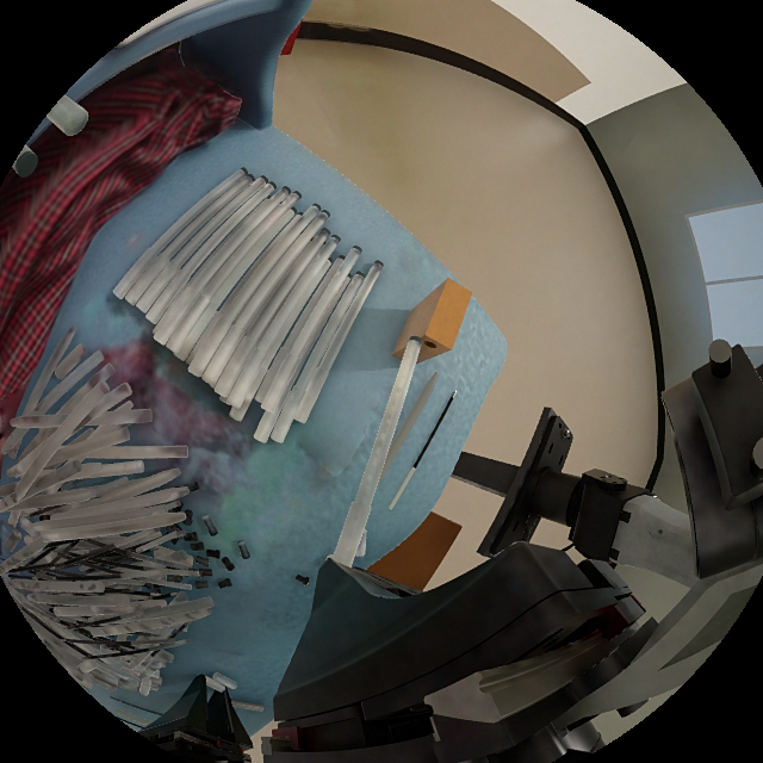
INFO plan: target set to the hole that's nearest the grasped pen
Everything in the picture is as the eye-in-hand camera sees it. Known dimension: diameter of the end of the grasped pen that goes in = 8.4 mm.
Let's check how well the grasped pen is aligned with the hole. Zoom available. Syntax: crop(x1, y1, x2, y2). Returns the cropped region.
crop(370, 280, 490, 400)
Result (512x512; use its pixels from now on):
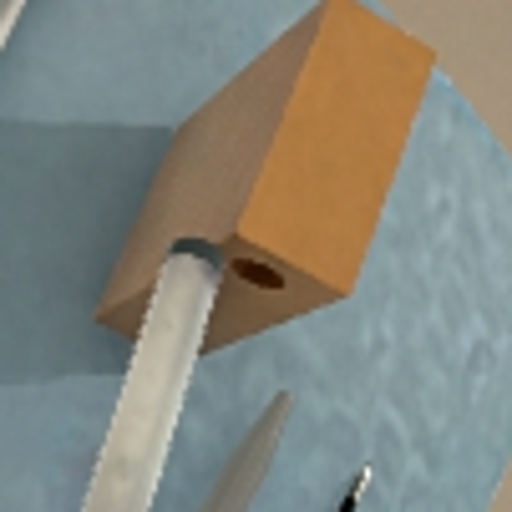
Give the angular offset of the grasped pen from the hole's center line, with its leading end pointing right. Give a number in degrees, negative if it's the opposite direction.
-4.9
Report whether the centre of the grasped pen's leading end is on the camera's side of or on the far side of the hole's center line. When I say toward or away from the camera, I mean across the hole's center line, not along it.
Camera's side
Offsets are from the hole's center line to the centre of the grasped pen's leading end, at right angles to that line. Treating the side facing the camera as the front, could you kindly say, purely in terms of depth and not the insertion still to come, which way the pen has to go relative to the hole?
Toward the back
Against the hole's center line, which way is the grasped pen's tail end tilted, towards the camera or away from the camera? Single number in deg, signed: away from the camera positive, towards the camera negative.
-13.2
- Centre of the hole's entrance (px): (257, 274)
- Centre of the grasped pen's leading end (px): (198, 250)
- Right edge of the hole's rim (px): (285, 286)
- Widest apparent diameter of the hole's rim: 60 px
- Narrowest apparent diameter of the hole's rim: 22 px
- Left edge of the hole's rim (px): (230, 262)
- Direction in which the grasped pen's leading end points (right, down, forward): [0.30, -0.85, 0.42]
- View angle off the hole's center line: 68.3°
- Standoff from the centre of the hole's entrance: 2.7 mm
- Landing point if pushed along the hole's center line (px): (204, 235)
